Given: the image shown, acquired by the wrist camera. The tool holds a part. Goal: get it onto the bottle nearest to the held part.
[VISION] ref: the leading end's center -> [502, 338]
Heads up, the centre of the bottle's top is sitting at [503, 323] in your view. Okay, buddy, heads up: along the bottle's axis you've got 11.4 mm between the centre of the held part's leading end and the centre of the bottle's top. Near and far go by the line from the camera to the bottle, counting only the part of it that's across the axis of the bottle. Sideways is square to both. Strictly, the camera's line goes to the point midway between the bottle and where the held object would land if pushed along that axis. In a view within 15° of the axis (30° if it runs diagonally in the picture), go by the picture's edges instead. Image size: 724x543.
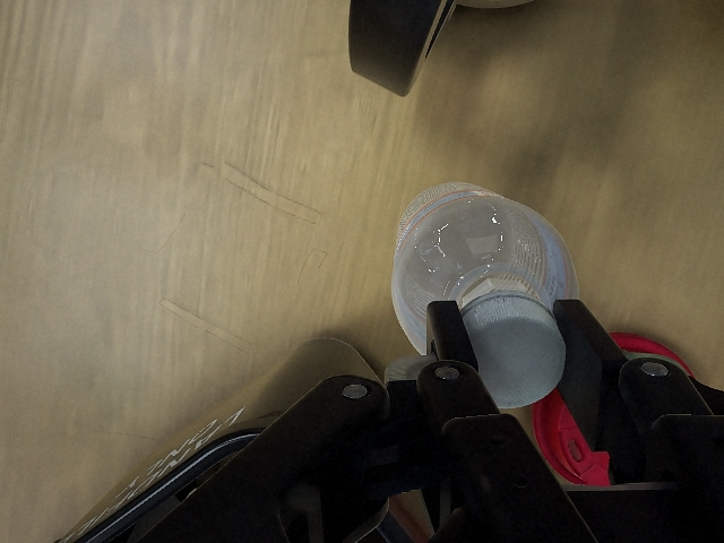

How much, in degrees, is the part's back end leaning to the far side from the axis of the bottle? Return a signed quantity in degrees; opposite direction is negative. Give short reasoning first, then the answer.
Leading end at [502, 338]
10 mm back along its center line: [509, 359]
If it were straight, that would be at [508, 350]
The difference has a component of 9.9 px to the far side
At about 3.9 px/mm, that's 9.9 / 3.9 = 2.5 mm
Its back end leans asin(2.5 / 10) = 14° that way, so its leading end points to the near side
Answer: 14
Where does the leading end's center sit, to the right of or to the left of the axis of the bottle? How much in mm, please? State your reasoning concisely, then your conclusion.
Leading end at [502, 338], bottle at [503, 323]
Gap along the axis ≈ 11.4 mm
Pushed straight on, it lands at [496, 327]
Its miss has a component of 8.2 px left
Scale that way ≈ 3.62 px/mm
Offset = 8.2 / 3.62 = 2.3 mm
Answer: 2.3 mm left
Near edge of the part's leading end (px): [477, 296]
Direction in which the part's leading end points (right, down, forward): [0.01, -0.43, 0.90]
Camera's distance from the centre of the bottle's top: 18.5 cm
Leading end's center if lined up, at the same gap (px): [510, 335]
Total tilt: 16°
